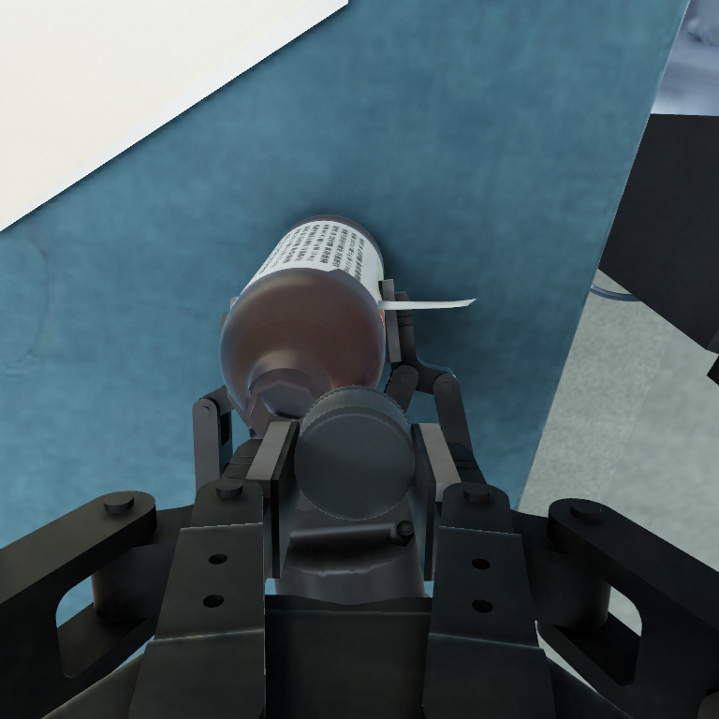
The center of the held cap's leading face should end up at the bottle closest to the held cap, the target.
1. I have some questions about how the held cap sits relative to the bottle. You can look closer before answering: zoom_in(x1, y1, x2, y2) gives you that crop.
zoom_in(200, 220, 590, 610)
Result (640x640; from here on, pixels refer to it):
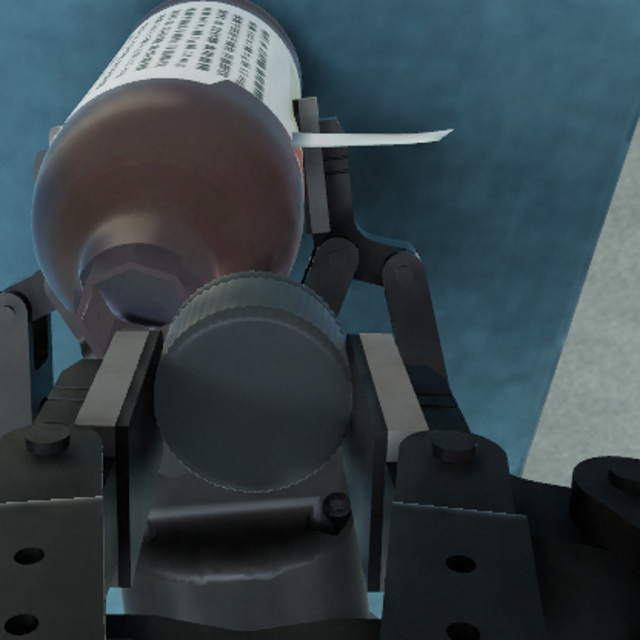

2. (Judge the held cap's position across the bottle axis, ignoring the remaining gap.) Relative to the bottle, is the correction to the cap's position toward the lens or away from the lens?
Away from the lens

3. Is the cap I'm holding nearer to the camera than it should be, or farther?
It's nearer than it should be.

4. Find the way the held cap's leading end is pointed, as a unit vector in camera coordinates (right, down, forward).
[0.01, -0.24, 0.97]

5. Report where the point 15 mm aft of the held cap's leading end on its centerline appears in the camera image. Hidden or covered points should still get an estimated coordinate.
(253, 394)

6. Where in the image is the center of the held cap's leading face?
(255, 357)

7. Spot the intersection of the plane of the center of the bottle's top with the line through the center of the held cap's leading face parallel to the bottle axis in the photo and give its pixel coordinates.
(260, 282)

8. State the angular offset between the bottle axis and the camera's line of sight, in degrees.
29°

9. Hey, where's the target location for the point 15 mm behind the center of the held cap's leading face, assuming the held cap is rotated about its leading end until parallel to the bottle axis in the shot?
(251, 408)

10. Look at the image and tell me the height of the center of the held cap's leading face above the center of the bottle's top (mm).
28 mm

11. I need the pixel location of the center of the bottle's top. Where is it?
(137, 318)

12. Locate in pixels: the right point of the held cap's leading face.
(344, 374)

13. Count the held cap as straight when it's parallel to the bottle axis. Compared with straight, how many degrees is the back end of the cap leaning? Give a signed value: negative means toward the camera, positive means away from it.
-9°

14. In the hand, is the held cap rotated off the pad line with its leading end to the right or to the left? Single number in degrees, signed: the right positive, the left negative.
1
